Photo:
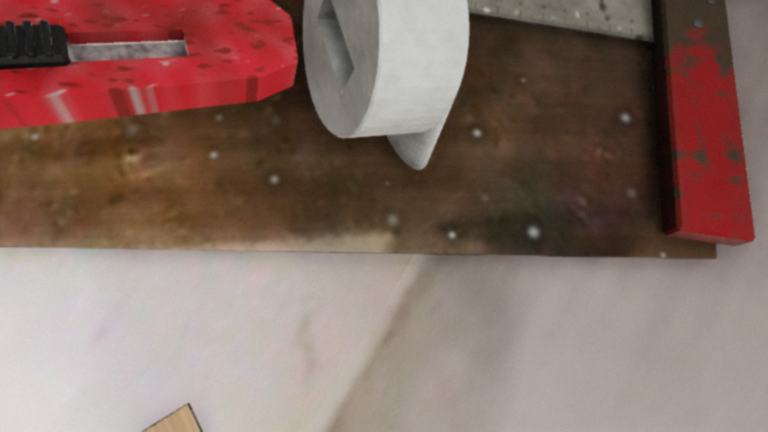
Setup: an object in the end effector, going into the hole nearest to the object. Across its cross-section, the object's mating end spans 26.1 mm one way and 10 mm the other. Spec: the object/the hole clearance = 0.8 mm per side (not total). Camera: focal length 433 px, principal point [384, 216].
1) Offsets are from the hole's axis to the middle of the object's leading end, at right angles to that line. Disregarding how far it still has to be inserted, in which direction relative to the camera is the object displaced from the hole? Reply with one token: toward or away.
away

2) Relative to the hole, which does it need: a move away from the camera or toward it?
toward

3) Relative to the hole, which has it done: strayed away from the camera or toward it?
away

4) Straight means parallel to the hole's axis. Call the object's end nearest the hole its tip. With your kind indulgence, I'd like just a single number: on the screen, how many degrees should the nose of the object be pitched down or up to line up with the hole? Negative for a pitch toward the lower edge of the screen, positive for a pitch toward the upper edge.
-4°

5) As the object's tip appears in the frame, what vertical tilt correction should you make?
Tip tilted down

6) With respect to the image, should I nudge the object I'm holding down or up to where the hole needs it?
up

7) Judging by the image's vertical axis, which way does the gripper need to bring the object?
Up

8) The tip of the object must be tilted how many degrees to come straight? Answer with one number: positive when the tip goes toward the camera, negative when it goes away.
-3°
